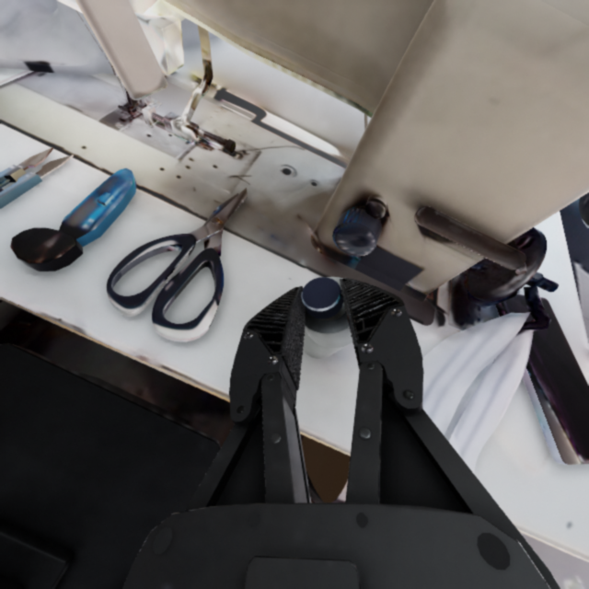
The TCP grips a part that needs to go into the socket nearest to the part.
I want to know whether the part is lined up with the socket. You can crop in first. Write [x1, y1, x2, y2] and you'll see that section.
[290, 260, 390, 360]
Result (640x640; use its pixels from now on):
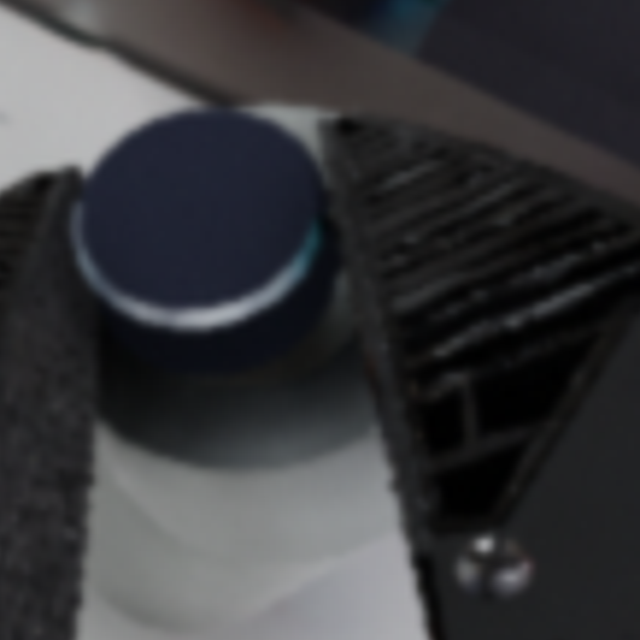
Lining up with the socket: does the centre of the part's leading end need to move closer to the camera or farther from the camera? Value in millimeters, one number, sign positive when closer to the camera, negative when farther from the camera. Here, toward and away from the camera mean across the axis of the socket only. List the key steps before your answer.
Leading end at (217, 272), socket at (249, 276)
Gap along the axis ≈ 6.3 mm
Pushed straight in, it lands at (226, 301)
Its miss has a component of 17.1 px closer to the camera
Scale that way ≈ 7.99 px/mm
Offset = 17.1 / 7.99 = 2.1 mm
Answer: -2.1
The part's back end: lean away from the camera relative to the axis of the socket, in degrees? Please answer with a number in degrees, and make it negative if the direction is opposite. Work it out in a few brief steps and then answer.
If it were straight, the part would be seen about 32° from end-on
It's seen about 31° from end-on
Its back end leans 32 - 31 = 1° closer to the camera, so its leading end points farther from the camera
Answer: -1
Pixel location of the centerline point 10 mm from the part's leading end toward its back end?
(201, 223)
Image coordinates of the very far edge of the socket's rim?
(217, 177)
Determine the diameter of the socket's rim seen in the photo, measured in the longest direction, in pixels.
252 px
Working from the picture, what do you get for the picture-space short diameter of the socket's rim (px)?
212 px
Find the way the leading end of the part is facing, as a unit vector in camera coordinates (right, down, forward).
[0.25, 0.51, 0.82]
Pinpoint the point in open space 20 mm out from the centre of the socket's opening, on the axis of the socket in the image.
(218, 175)
